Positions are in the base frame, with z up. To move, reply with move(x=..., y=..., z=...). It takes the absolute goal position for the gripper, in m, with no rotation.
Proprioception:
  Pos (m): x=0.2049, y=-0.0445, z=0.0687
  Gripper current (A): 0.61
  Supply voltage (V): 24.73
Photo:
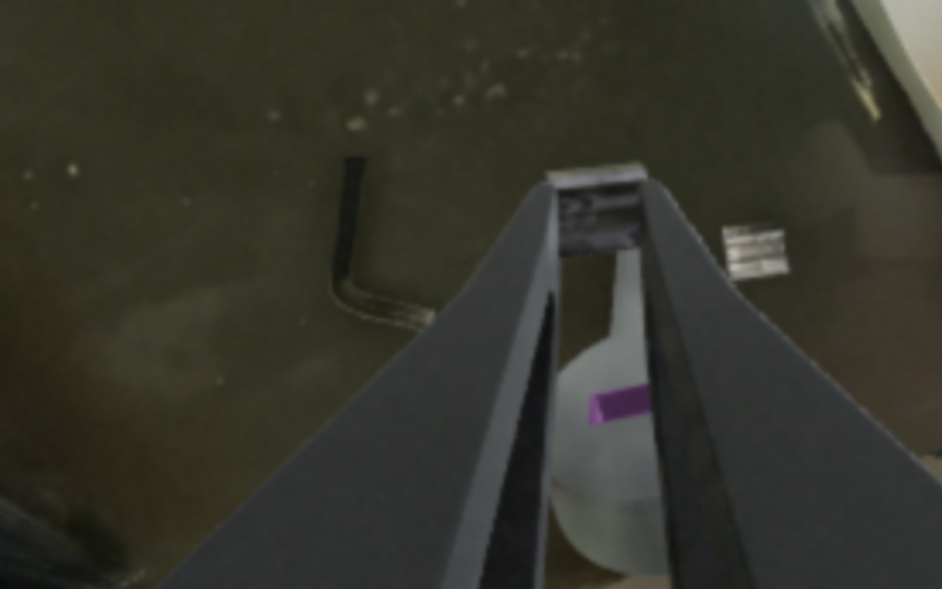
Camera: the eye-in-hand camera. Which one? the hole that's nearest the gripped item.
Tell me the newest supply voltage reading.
24.73 V
